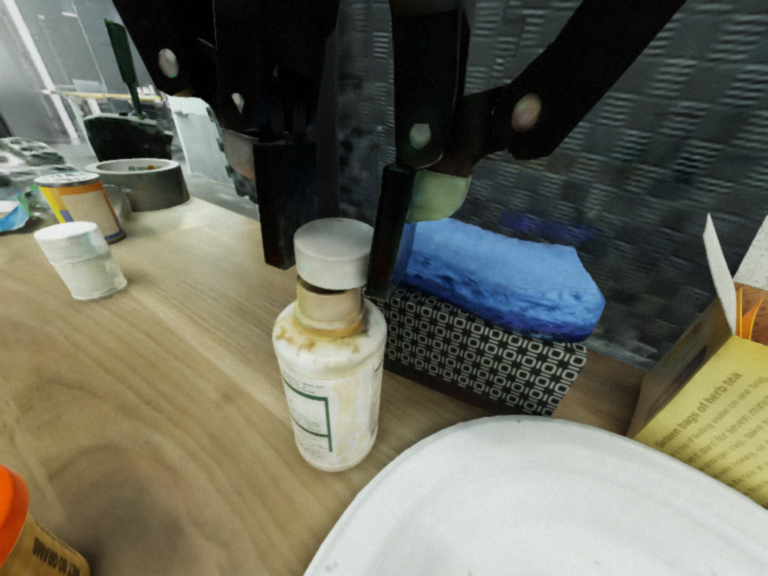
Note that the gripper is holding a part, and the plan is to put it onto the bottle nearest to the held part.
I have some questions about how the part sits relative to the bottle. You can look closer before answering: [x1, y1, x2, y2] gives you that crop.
[250, 150, 420, 320]
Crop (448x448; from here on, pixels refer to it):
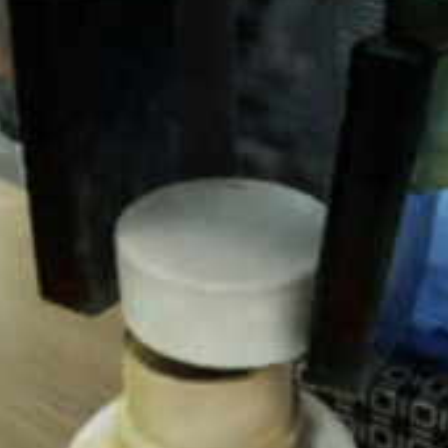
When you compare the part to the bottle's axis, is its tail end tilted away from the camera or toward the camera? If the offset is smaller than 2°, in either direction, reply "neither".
toward
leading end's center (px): [234, 302]
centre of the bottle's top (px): [207, 337]
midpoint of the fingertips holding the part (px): [231, 321]
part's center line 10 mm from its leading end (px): [233, 233]
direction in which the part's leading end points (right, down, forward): [-0.09, 0.78, 0.62]
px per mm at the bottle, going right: 7.9
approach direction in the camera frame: [-0.06, 0.83, 0.55]
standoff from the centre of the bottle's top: 4 mm
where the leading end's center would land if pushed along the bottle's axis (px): [235, 331]
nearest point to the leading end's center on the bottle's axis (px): [205, 308]
